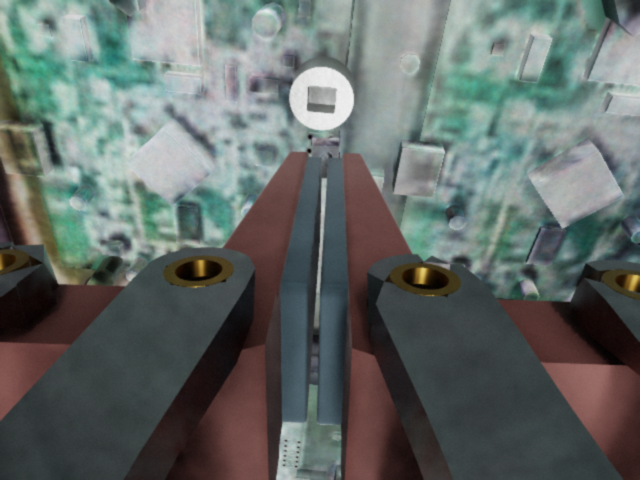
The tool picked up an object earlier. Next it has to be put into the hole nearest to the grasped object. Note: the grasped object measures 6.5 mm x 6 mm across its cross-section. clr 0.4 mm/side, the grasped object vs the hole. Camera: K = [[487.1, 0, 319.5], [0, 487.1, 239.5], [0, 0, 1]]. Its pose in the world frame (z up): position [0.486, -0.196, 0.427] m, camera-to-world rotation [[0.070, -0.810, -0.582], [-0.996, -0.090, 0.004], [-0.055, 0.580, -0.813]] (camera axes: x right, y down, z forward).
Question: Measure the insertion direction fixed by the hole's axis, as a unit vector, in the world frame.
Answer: [0.00, 0.00, -1.00]
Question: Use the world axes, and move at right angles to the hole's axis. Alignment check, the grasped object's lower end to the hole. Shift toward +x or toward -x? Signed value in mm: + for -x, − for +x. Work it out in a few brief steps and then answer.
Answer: Move to the right ≈ -2.5 mm, along [-0.05, -1.00, 0.00]
Move away from the viewer ≈ -3.1 mm, along [-1.00, 0.05, 0.00]
x: -2.5 × -0.05 + -3.1 × -1.0 = 3.2 mm
Answer: -3.2
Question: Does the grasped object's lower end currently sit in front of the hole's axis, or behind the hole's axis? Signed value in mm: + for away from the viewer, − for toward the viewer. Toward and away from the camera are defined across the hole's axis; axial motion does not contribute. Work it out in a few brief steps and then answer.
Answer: Leading end at (326, 145), hole at (321, 99)
Gap along the axis ≈ 20.5 mm
Pushed straight in, it lands at (329, 112)
Its miss has a component of 11.5 px away from the viewer
Scale that way ≈ 3.7 px/mm
Offset = 11.5 / 3.7 = 3.1 mm
Answer: 3.1
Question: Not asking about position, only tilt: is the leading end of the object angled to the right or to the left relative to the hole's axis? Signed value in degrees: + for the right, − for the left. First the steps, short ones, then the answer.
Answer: Leading end at (326, 145)
10 mm back along its center line: (324, 170)
If it were straight, that would be at (323, 164)
The difference has a component of 1.7 px to the right
At about 4.65 px/mm, that's 1.7 / 4.65 = 0.4 mm
Its back end leans asin(0.4 / 10) = 2° that way, so its leading end points to the left
Answer: -2
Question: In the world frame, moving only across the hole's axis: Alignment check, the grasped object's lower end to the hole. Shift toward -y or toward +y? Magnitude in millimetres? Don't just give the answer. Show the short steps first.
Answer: Move to the right ≈ -2.5 mm, along [-0.05, -1.00, 0.00]
Move away from the viewer ≈ -3.1 mm, along [-1.00, 0.05, 0.00]
y: -2.5 × -1.0 + -3.1 × 0.05 = 2.3 mm
Answer: +y, 2.3 mm
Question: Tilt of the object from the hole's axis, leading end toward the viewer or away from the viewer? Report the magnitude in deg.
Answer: toward, 9°
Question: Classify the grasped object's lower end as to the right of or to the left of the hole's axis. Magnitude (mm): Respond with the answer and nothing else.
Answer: right, 2.5 mm
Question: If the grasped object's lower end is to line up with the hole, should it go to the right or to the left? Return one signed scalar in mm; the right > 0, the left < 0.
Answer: -2.5
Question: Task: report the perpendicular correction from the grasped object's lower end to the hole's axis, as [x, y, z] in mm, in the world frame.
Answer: [3.2, 2.4, 0.0]
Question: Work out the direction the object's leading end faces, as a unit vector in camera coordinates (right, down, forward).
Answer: [0.04, -0.70, 0.72]
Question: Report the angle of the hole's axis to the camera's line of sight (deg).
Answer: 20°
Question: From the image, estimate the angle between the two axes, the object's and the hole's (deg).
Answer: 9°
